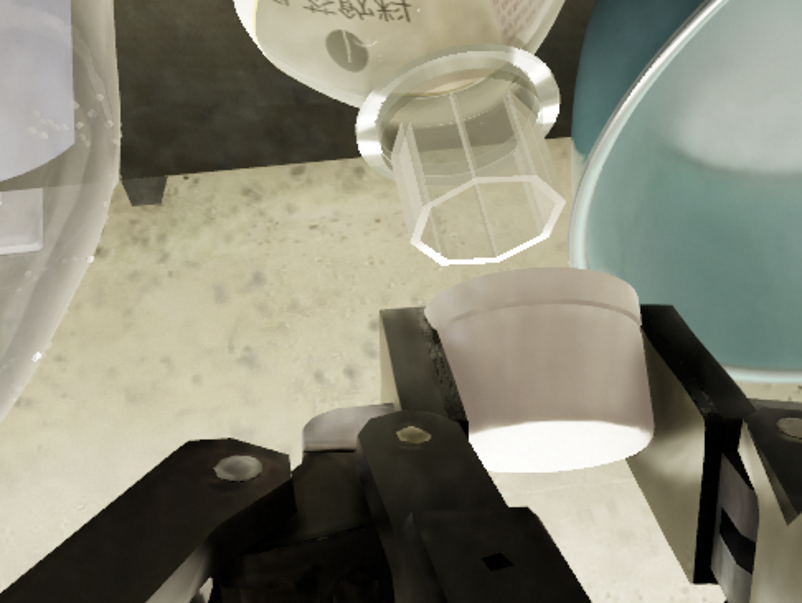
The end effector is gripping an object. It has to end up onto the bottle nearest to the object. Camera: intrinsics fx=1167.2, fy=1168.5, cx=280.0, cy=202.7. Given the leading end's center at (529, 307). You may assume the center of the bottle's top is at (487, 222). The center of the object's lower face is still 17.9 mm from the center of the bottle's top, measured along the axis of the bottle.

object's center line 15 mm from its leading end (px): (540, 413)
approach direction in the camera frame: [-0.13, -0.80, 0.58]
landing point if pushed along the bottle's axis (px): (498, 204)
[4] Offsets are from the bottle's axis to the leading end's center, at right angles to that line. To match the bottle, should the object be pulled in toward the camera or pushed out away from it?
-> Pushed out
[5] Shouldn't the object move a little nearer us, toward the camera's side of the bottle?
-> No
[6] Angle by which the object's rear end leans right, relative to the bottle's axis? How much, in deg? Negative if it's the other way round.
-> -9
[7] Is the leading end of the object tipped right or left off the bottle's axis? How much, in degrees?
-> right, 9°
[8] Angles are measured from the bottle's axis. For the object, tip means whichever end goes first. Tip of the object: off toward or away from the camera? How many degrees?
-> Toward, 7°
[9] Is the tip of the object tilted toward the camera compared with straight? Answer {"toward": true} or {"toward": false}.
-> {"toward": true}
